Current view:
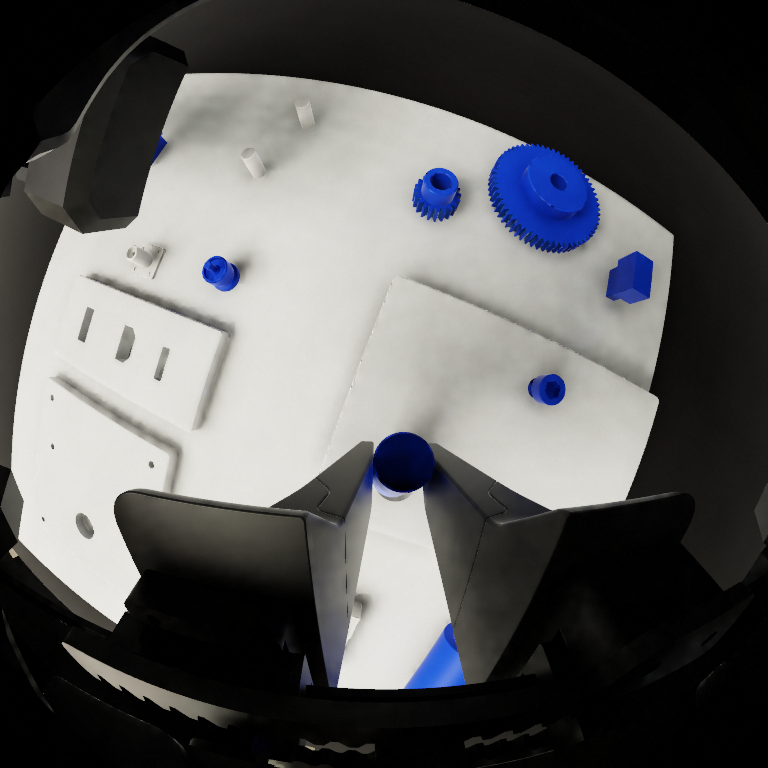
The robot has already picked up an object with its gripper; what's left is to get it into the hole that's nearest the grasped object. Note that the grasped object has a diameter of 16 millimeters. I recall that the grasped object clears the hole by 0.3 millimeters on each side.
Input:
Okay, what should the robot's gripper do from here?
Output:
Tilt the object's tail end 4.5 deg left and 20.3 deg away from the camera, pivoting on its leading end. Shift the object 1.2 mm right and 4.6 mm away from the camera. Then push it straight in.
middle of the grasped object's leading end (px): (392, 477)
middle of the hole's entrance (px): (396, 482)
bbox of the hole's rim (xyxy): [375, 463, 416, 501]
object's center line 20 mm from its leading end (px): (396, 472)
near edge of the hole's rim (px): (393, 463)
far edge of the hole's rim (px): (399, 501)
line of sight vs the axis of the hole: 17.1 deg
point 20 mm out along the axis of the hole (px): (398, 498)
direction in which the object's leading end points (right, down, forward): [-0.04, 0.34, 0.94]
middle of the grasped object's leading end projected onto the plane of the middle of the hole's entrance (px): (391, 472)
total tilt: 20.7 deg
